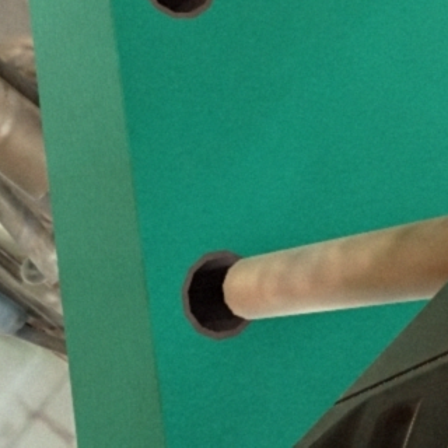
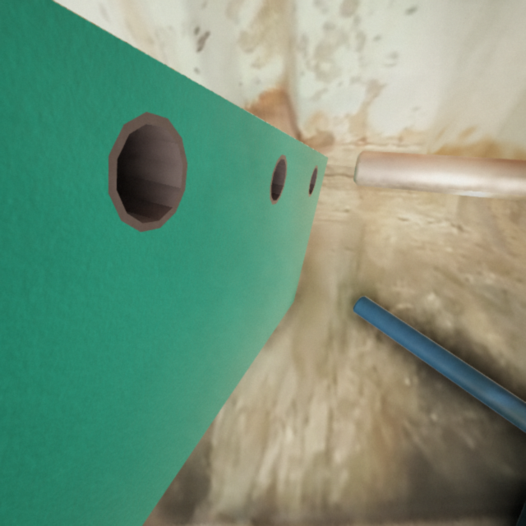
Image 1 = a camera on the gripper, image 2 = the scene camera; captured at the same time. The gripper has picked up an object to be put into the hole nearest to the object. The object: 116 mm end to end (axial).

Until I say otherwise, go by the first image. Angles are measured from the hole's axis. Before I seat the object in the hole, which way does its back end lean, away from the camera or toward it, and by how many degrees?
Toward the camera, by 6 degrees.

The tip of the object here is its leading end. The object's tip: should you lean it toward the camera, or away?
toward

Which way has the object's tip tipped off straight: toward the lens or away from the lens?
Away from the lens, by 6°.

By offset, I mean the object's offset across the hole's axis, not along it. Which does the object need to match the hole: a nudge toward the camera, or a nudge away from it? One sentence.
It needs a nudge away from the camera.

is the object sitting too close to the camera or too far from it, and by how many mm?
too close to the camera, 8.0 mm
